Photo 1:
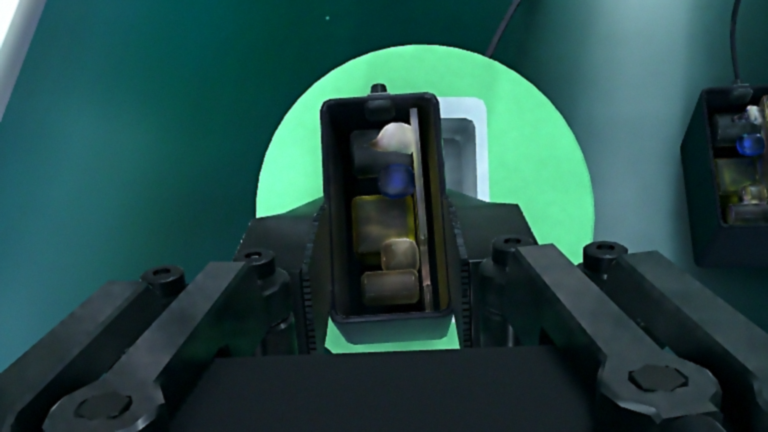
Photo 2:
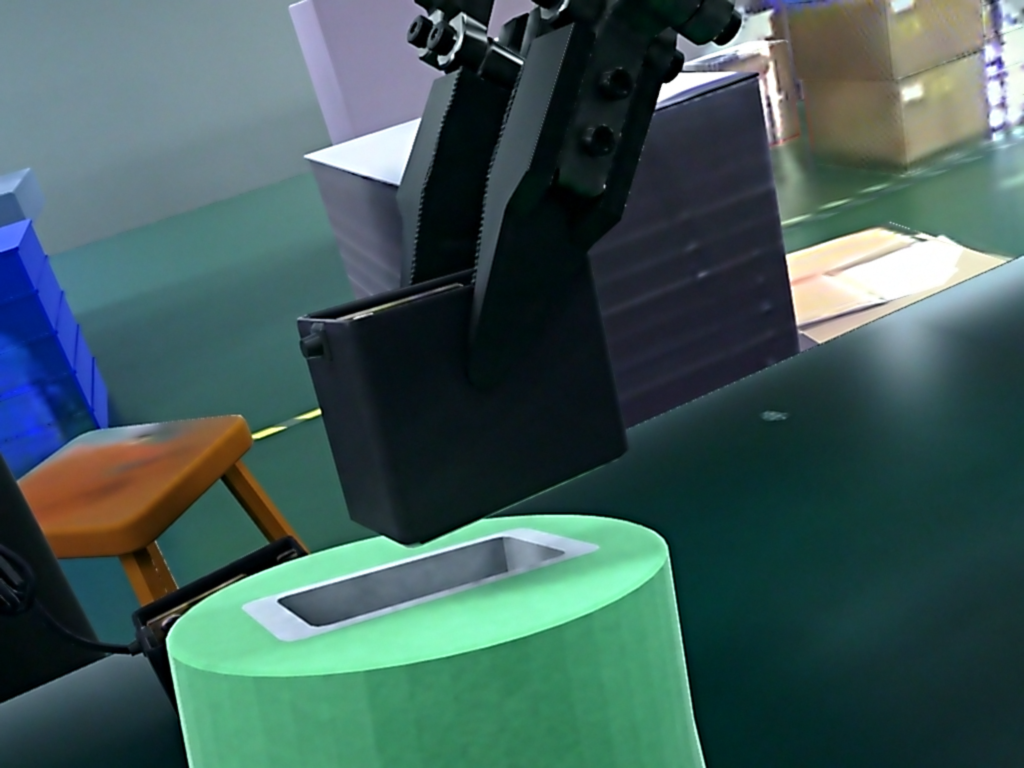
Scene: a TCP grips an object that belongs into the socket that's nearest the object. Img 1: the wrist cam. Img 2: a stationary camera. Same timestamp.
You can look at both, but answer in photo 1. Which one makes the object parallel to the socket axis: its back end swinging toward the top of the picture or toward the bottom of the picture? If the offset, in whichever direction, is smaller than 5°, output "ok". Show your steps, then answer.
Leading end at (391, 246)
30 mm back along its center line: (387, 215)
If it were straight, that would be at (401, 232)
The difference has a component of 17.0 px toward the top of the picture
At about 4.49 px/mm, that's 17.0 / 4.49 = 3.8 mm
Its back end leans asin(3.8 / 30) = 7° that way, so its leading end points toward the bottom of the picture
So: down
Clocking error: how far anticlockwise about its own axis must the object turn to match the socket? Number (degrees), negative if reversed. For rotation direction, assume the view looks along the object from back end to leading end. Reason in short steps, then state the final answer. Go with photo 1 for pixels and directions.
Across its leading end, its midline runs from (340, 249) to (441, 242)
Matched to the socket, that would run from (340, 247) to (442, 245)
So it's rolled about 3° anticlockwise
So: -3
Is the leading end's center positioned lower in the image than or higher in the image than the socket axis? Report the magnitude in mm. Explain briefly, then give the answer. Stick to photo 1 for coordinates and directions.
Leading end at (391, 246), socket at (428, 207)
Gap along the axis ≈ 15.4 mm
Pushed straight in, it lands at (386, 252)
Its miss has a component of 45.0 px toward the bottom of the picture
Scale that way ≈ 3.57 px/mm
Offset = 45.0 / 3.57 = 12.6 mm
So: lower, 12.6 mm
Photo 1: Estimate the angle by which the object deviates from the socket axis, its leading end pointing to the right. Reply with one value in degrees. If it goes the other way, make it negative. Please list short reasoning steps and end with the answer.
Leading end at (391, 246)
30 mm back along its center line: (387, 215)
If it were straight, that would be at (401, 232)
The difference has a component of 14.5 px to the left
At about 4.51 px/mm, that's 14.5 / 4.51 = 3.2 mm
Its back end leans asin(3.2 / 30) = 6° that way, so its leading end points to the right
So: +6
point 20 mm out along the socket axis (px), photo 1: (437, 195)
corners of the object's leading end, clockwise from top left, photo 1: (336, 159), (434, 152), (449, 339), (345, 346)
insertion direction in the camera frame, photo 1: [-0.07, 0.14, 0.99]
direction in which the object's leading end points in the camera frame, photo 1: [0.04, 0.27, 0.96]
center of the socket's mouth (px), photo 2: (421, 576)
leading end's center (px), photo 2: (492, 489)
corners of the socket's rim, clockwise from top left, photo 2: (273, 599), (504, 535), (571, 552), (315, 629)
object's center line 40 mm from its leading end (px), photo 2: (443, 283)
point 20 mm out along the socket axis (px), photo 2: (404, 475)
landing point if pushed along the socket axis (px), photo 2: (505, 568)
